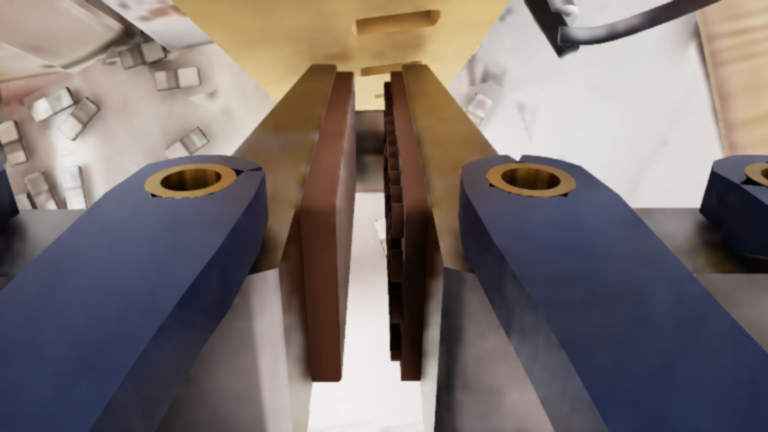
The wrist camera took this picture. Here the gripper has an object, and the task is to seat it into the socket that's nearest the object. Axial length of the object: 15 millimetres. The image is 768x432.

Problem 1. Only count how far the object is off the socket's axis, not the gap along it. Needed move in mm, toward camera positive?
-3.7 mm

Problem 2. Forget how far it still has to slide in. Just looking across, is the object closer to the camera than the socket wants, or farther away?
closer

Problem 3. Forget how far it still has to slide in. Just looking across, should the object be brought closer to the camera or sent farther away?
farther away

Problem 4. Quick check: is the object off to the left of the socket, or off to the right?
It's off to the left.

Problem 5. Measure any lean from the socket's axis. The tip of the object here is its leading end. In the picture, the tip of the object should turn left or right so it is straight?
left

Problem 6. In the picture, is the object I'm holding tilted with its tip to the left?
No

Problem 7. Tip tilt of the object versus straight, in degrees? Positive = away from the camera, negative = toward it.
+5°

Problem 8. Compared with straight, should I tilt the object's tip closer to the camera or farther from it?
Closer to the camera.

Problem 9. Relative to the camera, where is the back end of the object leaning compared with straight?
Toward the camera
